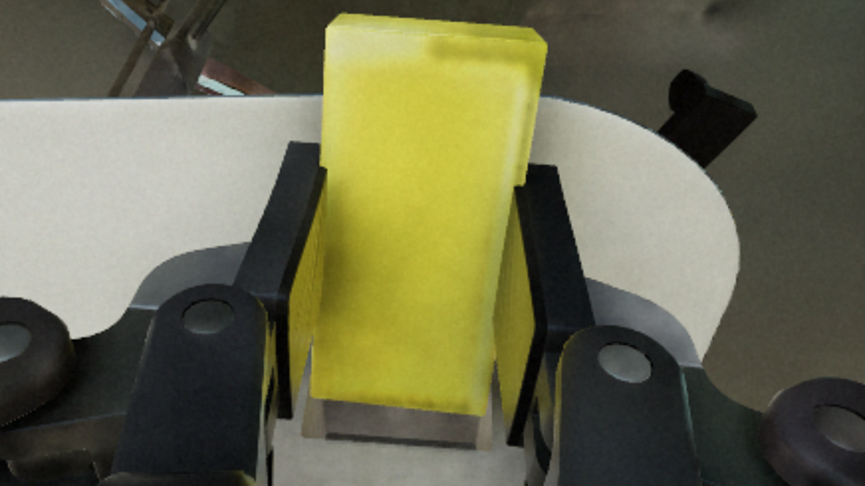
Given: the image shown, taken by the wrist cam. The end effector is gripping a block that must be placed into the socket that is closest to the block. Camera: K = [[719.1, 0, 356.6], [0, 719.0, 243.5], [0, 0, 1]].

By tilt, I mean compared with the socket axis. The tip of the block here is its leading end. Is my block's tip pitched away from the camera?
No.
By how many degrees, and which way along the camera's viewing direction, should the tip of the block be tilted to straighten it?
23° away from the camera
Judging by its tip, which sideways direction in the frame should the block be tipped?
Right
